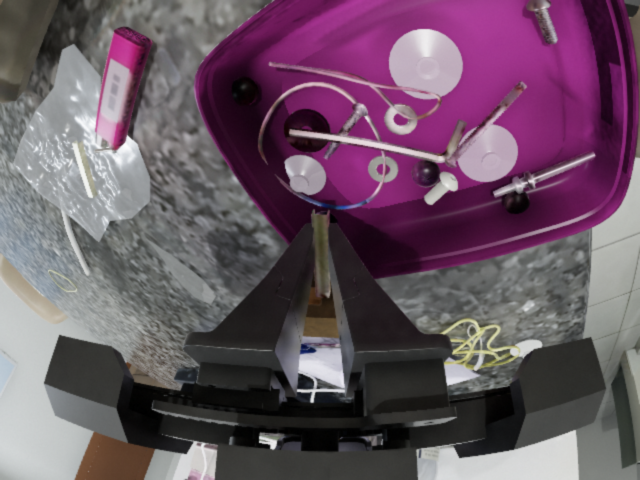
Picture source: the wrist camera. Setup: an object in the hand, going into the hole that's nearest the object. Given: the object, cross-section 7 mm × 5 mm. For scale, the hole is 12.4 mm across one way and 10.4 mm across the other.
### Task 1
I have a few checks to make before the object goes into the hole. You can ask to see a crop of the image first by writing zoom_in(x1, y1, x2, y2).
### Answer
zoom_in(260, 210, 360, 310)
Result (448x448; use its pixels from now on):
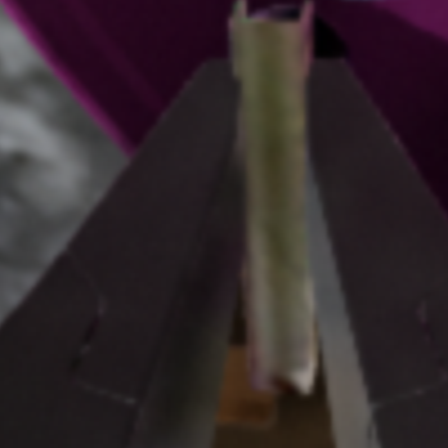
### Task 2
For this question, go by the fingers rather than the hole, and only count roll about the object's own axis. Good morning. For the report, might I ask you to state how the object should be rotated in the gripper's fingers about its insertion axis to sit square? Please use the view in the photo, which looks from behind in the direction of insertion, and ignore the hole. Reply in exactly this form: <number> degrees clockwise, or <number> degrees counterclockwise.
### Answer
10 degrees counterclockwise
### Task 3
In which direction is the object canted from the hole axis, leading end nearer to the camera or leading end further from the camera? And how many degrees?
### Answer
Nearer, 10°
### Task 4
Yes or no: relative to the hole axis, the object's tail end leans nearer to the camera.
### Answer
No
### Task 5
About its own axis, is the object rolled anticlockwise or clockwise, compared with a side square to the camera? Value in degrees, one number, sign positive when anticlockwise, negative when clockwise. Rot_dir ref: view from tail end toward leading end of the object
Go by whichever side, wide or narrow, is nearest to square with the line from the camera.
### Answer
-12
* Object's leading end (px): x=282, y=378
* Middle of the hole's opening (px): x=220, y=385
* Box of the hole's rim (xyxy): [162, 347, 276, 423]
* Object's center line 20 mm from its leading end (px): x=278, y=243
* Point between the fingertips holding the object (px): x=285, y=81
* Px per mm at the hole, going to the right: 8.6
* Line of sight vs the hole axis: 36°
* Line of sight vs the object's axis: 46°
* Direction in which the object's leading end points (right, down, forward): [0.03, 0.83, 0.56]
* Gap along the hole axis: 1.2 mm
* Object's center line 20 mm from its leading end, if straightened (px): x=274, y=265
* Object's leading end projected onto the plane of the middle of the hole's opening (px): x=283, y=383
